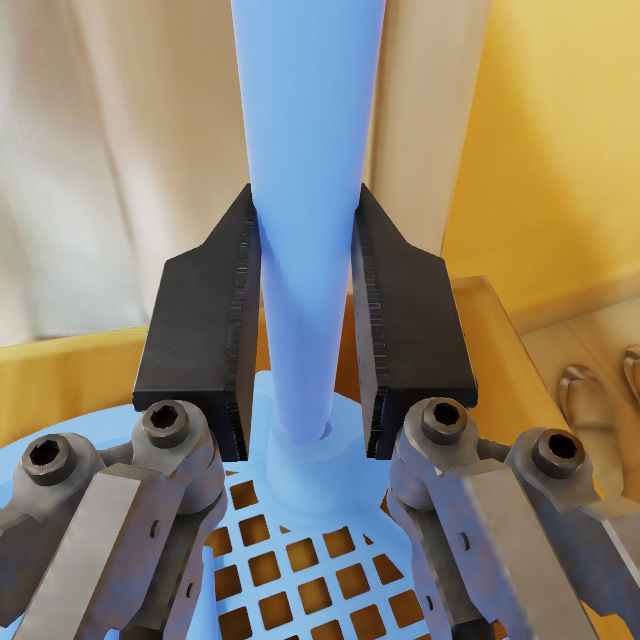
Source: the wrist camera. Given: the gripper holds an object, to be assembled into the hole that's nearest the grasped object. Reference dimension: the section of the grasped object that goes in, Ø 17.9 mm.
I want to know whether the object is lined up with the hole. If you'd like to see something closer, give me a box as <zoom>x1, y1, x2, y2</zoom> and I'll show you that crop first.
<zoom>230, 280, 480, 530</zoom>
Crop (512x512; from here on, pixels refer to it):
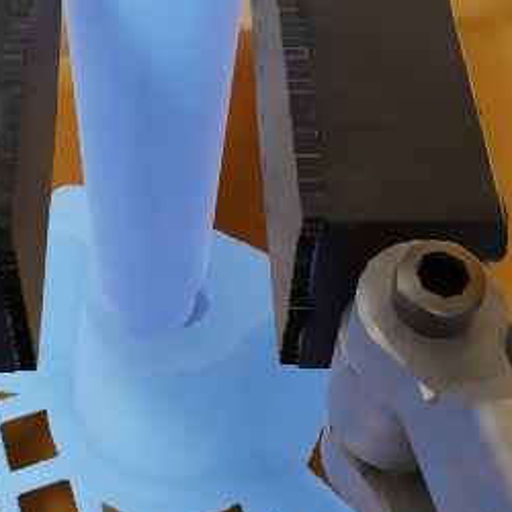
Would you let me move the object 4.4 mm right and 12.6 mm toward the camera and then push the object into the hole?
Not yet. That move goes the wrong way. Tilt the object's tail end 8° away from the camera, pivoting on its leading end. Shift the object 4.4 mm right and 12.6 mm away from the camera. Then push it straight in.
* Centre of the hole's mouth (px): [170, 290]
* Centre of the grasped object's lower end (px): [150, 297]
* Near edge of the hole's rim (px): [172, 329]
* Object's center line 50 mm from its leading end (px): [151, 193]
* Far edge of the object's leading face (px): [149, 255]
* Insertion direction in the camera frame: [-0.01, 0.62, 0.79]
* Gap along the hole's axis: 21.5 mm
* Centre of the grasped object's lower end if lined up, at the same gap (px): [170, 242]
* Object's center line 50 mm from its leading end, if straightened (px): [144, 158]
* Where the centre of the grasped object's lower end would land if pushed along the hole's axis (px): [151, 343]
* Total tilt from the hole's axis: 8°
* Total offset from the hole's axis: 13.4 mm
